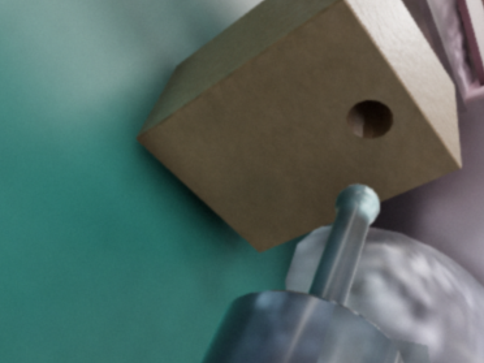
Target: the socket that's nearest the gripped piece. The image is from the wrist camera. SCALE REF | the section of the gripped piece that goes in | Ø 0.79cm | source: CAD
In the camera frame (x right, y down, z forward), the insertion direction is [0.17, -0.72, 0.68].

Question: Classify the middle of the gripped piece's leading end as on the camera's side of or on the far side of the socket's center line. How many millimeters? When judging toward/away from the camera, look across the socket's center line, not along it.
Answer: far side, 0.9 mm
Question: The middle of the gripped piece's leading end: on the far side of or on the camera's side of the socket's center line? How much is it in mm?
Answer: far side, 0.9 mm
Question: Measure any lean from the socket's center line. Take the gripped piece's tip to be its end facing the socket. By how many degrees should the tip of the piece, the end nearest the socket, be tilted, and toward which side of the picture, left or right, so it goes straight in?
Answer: 9° to the left
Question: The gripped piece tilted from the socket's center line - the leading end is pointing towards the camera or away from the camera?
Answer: towards
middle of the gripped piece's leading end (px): (362, 191)
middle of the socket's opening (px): (369, 119)
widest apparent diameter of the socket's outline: 46 px
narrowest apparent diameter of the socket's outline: 38 px
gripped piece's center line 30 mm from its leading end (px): (316, 330)
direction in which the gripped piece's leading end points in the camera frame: [0.32, -0.72, 0.62]
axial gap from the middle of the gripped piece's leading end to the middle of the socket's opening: 20.9 mm
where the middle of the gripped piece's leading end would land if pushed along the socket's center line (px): (368, 123)
